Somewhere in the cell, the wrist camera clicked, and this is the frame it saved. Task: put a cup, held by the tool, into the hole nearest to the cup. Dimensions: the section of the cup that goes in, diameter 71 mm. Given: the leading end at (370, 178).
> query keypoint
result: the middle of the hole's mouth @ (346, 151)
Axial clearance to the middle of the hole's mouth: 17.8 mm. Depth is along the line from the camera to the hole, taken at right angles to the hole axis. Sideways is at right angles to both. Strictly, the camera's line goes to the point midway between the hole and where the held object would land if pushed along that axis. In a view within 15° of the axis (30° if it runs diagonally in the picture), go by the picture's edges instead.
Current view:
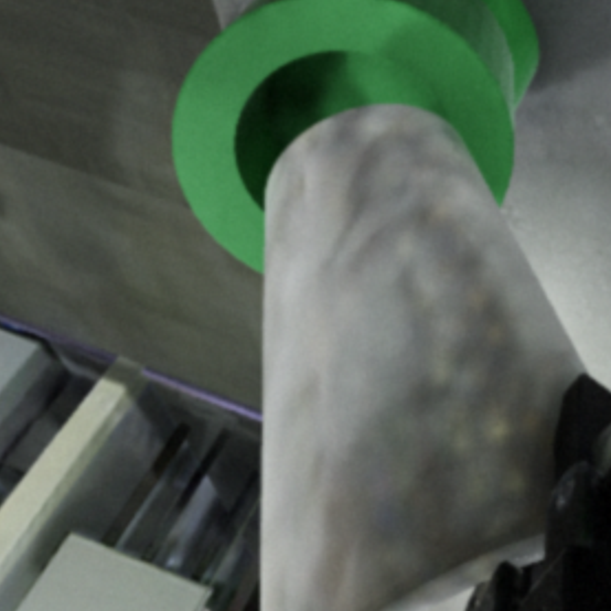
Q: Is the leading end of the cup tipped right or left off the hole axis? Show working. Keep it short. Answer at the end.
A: Leading end at (370, 178)
50 mm back along its center line: (400, 296)
If it were straight, that would be at (339, 268)
The difference has a component of 67.8 px right
At about 3.59 px/mm, that's 67.8 / 3.59 = 18.9 mm
Its back end leans asin(18.9 / 50) = 22° that way, so its leading end points left
Final answer: Left
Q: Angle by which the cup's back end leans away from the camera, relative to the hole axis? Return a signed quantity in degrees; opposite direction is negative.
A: +8
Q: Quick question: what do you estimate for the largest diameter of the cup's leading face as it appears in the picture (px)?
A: 204 px
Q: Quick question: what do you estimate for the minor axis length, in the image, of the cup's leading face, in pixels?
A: 142 px
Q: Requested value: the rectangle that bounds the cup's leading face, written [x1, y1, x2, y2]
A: [266, 100, 465, 250]
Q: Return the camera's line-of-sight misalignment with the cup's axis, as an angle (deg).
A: 44°
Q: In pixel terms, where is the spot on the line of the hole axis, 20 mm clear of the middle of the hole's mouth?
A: (334, 179)
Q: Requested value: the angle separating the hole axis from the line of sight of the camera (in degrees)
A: 29°
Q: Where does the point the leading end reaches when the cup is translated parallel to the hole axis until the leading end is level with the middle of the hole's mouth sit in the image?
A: (378, 154)
